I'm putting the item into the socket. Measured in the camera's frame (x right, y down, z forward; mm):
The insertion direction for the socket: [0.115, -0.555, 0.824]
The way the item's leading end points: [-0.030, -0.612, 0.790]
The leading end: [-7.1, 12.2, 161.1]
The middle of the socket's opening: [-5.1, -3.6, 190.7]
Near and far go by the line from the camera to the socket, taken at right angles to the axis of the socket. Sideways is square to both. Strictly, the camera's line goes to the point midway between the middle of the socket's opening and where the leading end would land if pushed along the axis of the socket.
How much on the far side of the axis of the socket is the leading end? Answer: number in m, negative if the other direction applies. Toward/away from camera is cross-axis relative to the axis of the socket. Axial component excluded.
-0.0038
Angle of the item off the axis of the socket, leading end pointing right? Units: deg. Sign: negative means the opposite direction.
-9
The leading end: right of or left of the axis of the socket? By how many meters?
right, 0.0010 m
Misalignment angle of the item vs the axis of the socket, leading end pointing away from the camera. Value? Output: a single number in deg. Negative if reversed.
-2
